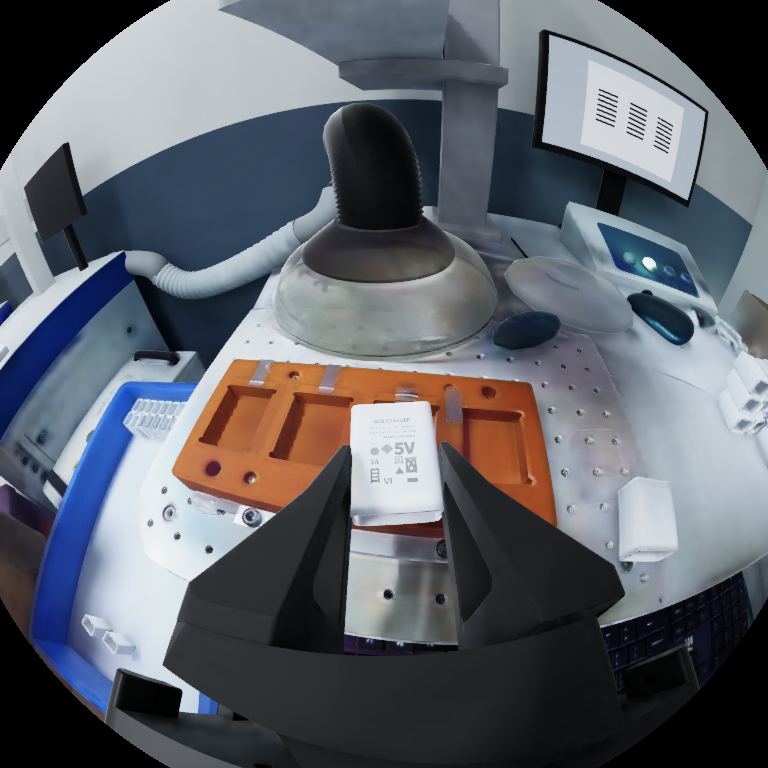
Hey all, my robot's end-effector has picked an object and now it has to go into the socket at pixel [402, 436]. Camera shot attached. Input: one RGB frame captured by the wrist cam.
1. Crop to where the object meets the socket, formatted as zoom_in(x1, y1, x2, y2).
zoom_in(180, 310, 500, 630)
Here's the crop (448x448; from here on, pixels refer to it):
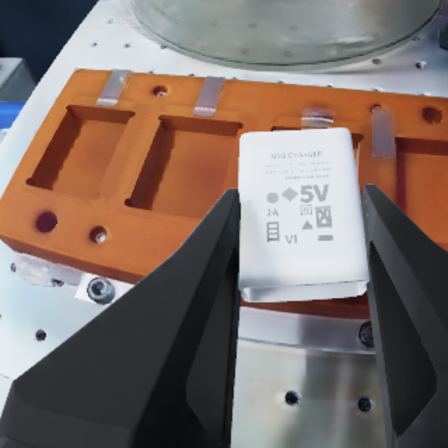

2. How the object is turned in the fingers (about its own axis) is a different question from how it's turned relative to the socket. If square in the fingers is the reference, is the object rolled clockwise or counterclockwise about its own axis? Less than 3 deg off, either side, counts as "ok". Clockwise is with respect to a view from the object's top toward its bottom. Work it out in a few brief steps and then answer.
Across its bottom, its midline runs from (247, 230) to (351, 225)
Square in the fingers, that would run from (247, 229) to (351, 226)
So it's rolled about 2° counterclockwise
Final answer: ok

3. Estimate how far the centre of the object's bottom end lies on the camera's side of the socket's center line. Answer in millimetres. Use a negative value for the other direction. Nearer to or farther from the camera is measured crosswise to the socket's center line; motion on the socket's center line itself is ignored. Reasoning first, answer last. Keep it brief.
Bottom at (299, 228), socket at (311, 177)
Gap along the axis ≈ 15.0 mm
Pushed straight in, it lands at (299, 247)
Its miss has a component of 70.8 px towards the camera
Scale that way ≈ 2.42 px/mm
Offset = 70.8 / 2.42 = 29.3 mm
Final answer: 29.3

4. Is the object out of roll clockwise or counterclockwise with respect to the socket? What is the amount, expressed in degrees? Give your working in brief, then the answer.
Across its bottom, its midline runs from (247, 230) to (351, 225)
Matched to the socket, that would run from (247, 222) to (351, 233)
So it's rolled about 10° counterclockwise
Final answer: counterclockwise, 10 deg

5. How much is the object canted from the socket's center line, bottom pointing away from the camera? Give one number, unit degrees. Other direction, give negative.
7

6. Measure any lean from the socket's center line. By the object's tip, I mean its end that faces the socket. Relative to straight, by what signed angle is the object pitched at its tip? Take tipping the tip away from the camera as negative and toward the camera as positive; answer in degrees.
-7°

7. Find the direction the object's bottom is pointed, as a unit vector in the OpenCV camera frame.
[0.02, 0.59, 0.81]

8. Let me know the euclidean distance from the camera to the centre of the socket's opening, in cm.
16.2 cm

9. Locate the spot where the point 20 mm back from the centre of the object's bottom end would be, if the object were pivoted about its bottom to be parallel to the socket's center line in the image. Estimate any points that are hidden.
(300, 196)

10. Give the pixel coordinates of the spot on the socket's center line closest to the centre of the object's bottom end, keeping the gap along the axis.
(313, 154)
